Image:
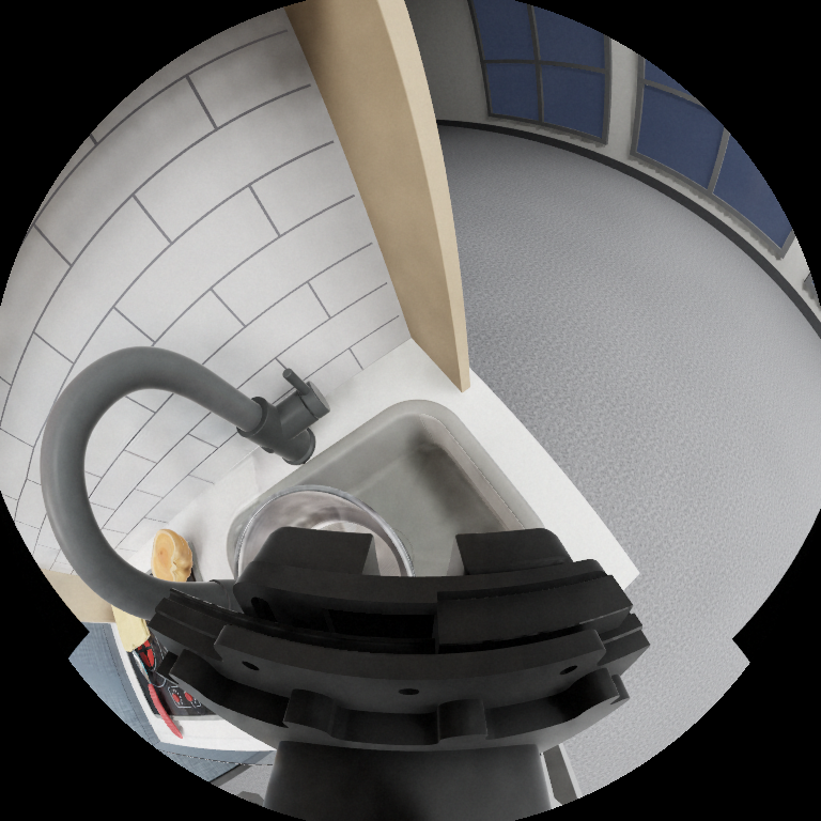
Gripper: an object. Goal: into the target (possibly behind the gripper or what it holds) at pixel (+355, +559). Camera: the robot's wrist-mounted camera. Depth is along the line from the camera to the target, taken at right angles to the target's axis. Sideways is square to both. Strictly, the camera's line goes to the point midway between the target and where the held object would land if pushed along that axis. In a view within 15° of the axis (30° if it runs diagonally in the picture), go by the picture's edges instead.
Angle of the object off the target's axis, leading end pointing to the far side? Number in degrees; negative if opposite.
-2
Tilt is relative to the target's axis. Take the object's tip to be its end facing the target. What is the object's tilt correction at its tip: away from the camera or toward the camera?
The tip needs 2° away from the camera.
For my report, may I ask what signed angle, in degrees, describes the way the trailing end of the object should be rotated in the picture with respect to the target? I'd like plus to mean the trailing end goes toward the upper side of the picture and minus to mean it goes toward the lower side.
+4°
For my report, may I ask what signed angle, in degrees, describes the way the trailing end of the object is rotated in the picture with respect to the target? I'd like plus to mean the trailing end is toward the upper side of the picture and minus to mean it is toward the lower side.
-4°
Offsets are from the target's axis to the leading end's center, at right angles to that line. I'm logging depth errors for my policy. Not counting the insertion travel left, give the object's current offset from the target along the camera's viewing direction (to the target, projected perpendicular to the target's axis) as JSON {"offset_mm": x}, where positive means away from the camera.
{"offset_mm": 6.1}
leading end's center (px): [346, 576]
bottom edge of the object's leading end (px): [364, 635]
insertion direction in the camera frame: [0.21, 0.41, 0.89]
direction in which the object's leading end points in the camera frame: [0.23, 0.35, 0.91]
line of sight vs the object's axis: 28°
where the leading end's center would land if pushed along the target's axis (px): [351, 575]
